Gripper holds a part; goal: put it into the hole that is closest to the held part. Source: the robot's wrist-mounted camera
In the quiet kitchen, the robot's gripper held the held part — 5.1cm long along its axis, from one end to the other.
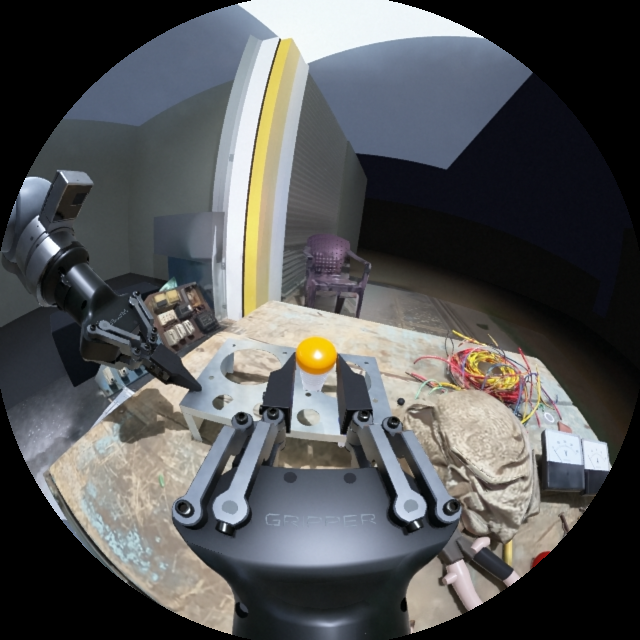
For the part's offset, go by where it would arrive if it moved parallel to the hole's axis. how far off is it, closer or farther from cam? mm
farther, 4.0 mm

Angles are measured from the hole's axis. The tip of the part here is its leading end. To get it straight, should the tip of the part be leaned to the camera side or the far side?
Lean it 20.5° to the camera side.

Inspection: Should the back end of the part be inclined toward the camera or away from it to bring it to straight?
The back end should be inclined 20.5° away from the camera.
